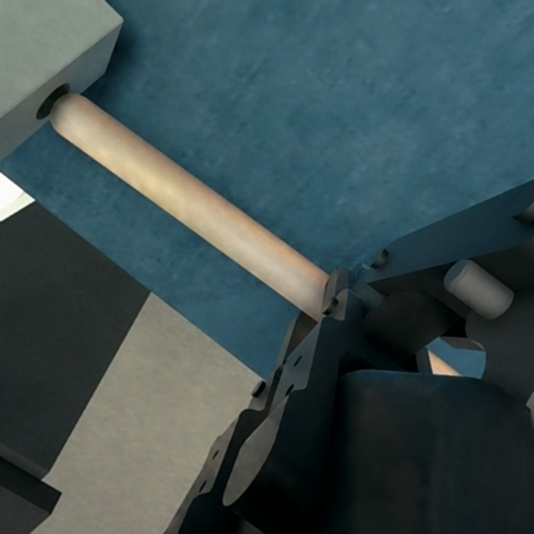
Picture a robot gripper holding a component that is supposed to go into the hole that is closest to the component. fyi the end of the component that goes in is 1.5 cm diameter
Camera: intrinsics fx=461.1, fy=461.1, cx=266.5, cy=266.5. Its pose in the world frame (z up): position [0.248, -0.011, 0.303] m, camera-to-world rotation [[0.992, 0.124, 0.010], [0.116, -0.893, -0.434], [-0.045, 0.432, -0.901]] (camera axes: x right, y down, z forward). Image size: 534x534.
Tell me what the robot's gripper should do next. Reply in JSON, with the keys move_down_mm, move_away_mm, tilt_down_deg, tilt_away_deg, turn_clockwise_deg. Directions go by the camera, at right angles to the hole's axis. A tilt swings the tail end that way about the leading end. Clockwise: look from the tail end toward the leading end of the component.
{"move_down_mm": 0.2, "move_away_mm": -4.5, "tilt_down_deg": 5, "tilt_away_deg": 14, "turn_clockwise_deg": 0}
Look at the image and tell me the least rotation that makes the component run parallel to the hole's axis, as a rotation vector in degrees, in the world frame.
[7, 9, -10]
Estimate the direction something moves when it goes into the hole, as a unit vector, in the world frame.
[-0.79, 0.61, 0.00]
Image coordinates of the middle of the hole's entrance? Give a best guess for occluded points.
[53, 101]
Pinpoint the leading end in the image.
[60, 106]
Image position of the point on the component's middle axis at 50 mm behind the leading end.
[181, 197]
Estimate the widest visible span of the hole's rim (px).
49 px
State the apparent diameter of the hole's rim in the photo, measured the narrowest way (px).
14 px
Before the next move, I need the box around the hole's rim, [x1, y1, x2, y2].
[35, 82, 70, 120]
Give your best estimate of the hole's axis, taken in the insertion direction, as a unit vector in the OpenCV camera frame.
[-0.72, -0.64, -0.27]
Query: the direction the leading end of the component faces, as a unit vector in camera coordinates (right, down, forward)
[-0.80, -0.60, -0.03]
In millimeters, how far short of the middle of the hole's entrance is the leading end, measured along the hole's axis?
1.4 mm
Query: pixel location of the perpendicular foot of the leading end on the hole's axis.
[56, 104]
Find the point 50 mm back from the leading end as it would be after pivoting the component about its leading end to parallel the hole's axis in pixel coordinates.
[176, 208]
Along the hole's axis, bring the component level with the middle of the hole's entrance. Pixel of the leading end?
[56, 103]
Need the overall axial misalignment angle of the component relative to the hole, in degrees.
15°
